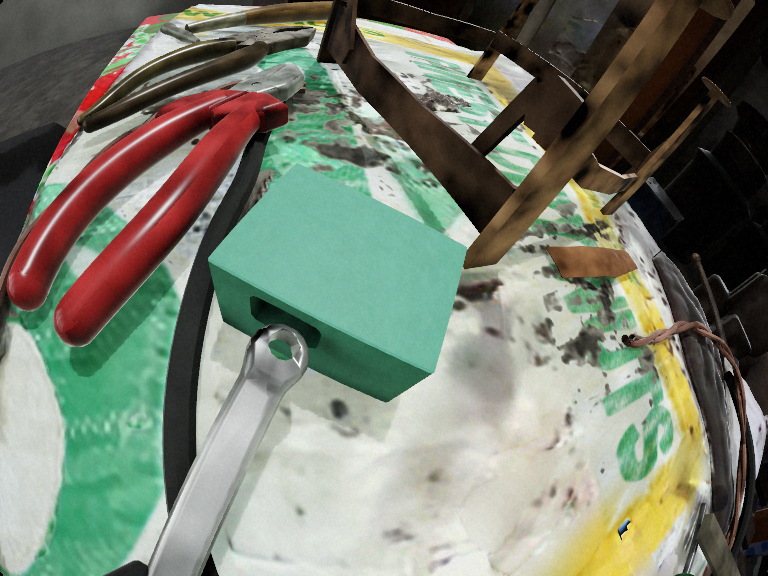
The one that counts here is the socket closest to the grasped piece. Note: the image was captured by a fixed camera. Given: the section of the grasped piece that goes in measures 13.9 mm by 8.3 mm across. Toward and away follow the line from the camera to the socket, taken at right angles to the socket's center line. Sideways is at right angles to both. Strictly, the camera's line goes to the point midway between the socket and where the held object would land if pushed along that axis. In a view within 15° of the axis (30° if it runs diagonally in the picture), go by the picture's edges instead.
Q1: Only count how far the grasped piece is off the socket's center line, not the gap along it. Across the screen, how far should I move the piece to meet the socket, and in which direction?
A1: 2.4 mm to the left
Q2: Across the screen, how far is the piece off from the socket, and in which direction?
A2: 2.4 mm to the right
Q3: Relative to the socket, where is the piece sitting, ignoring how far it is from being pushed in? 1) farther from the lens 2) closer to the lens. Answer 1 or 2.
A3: 2
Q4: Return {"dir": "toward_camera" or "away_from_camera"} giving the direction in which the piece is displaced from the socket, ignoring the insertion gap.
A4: {"dir": "toward_camera"}
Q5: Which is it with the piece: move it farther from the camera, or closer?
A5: Move it farther from the camera, 4.4 mm.
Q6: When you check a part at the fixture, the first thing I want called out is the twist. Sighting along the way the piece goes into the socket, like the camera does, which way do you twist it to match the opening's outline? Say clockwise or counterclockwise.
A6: counterclockwise
